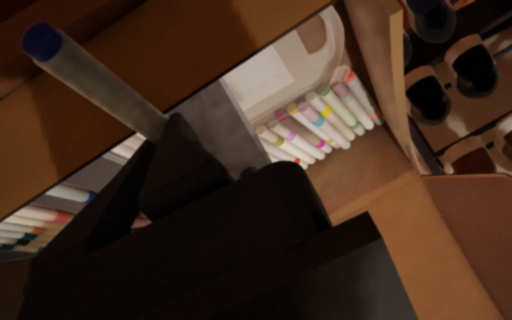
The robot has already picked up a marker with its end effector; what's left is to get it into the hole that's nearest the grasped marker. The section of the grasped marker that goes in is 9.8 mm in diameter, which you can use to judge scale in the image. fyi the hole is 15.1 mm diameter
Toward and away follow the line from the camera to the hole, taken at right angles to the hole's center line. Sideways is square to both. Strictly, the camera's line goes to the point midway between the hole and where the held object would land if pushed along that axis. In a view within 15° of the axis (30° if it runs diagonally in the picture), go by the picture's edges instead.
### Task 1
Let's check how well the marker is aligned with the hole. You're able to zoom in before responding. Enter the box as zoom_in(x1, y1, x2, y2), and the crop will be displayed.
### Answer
zoom_in(190, 150, 290, 250)
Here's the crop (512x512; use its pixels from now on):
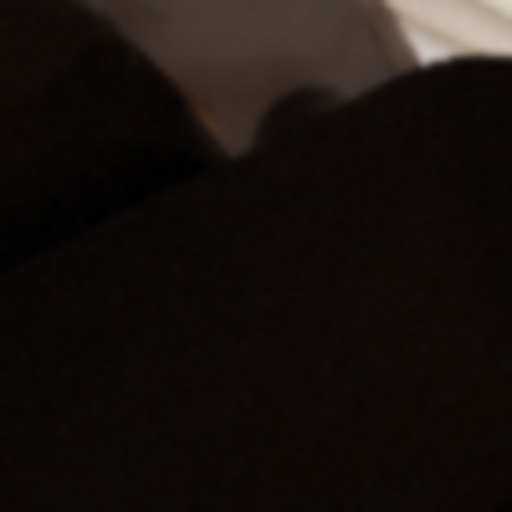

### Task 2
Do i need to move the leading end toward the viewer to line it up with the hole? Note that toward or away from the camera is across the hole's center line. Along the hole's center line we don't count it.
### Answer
Yes

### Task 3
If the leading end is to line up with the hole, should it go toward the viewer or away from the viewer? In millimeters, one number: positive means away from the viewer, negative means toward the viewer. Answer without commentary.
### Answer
-5

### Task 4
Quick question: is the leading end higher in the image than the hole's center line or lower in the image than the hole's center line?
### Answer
Lower

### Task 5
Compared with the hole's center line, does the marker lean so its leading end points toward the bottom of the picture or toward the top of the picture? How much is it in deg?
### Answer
Hard to tell from this view: probably between 1 deg down and 32 deg down. A closer look or another angle would help.

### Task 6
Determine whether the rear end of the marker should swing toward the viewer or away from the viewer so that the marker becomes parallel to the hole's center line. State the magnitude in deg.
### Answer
Hard to tell from this view: probably between 17 deg toward and 14 deg away. A closer look or another angle would help.
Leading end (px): x=174, y=143
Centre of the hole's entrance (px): x=314, y=154
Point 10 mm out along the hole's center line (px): x=278, y=133
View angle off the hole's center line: 25 deg
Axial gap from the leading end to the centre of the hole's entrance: 20 mm
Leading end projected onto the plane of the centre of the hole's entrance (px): x=253, y=184
